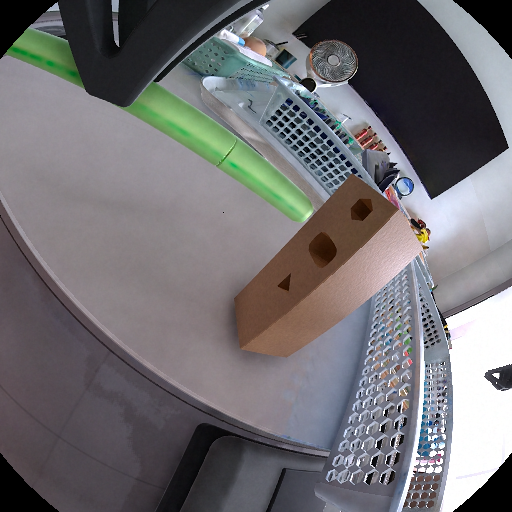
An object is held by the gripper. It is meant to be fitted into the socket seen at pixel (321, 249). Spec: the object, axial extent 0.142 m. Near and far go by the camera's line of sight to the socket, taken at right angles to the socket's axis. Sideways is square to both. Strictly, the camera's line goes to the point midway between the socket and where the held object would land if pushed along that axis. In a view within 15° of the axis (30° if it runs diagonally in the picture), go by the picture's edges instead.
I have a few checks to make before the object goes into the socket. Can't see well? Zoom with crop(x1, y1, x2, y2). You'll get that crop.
crop(160, 110, 420, 370)
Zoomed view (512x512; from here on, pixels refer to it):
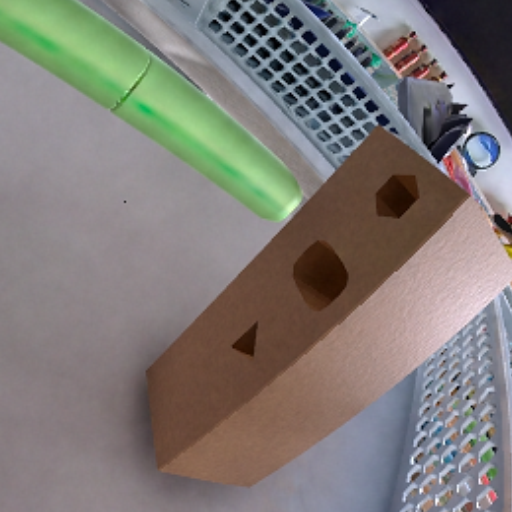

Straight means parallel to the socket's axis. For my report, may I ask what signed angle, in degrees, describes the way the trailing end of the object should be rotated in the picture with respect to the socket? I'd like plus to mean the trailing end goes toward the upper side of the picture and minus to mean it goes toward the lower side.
-3°

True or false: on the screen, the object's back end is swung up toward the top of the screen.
True

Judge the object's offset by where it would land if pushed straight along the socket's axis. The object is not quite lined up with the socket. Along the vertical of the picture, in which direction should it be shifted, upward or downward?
Downward

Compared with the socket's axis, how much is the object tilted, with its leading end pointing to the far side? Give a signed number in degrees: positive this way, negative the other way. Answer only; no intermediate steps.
3

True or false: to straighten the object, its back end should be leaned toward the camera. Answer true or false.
false

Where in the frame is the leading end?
(281, 197)

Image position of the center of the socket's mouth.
(318, 274)

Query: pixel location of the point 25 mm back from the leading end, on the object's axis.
(186, 120)

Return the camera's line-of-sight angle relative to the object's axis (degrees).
54

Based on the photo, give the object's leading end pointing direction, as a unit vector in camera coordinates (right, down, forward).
[0.74, 0.41, 0.54]

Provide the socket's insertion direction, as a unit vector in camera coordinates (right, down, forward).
[0.78, 0.39, 0.48]

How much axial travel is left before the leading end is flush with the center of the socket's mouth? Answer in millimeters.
20.5 mm

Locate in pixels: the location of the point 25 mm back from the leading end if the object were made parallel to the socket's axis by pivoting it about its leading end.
(180, 125)

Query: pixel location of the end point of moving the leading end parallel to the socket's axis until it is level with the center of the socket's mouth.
(343, 244)
